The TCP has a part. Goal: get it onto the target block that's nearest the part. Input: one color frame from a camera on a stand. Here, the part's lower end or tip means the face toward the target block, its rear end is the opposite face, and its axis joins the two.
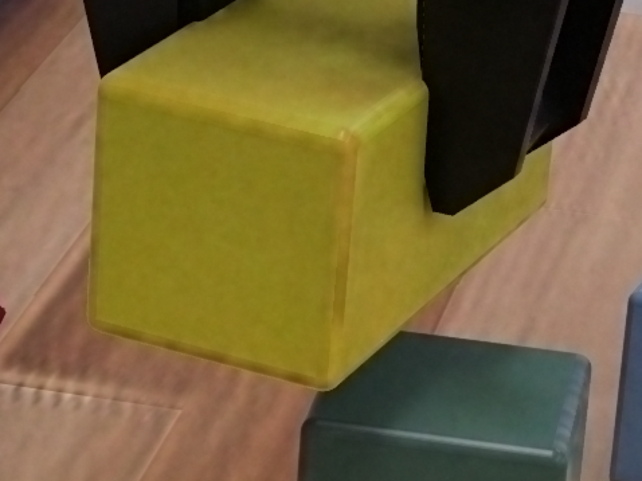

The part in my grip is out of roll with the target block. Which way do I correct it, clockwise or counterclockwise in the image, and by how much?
Counterclockwise, by 15°.

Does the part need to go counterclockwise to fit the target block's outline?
Yes

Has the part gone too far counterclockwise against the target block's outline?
No

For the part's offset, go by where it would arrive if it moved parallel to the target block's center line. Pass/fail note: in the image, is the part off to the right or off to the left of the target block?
Off to the left

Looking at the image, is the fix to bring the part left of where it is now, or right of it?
The fix is to bring it right.

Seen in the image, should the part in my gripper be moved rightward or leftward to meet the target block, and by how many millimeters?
Rightward, 14.5 mm

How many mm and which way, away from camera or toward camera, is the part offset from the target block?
4.8 mm away from the camera.

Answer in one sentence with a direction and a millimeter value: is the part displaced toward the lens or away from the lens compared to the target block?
It is displaced 4.8 mm away from the lens.

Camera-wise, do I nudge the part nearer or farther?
nearer
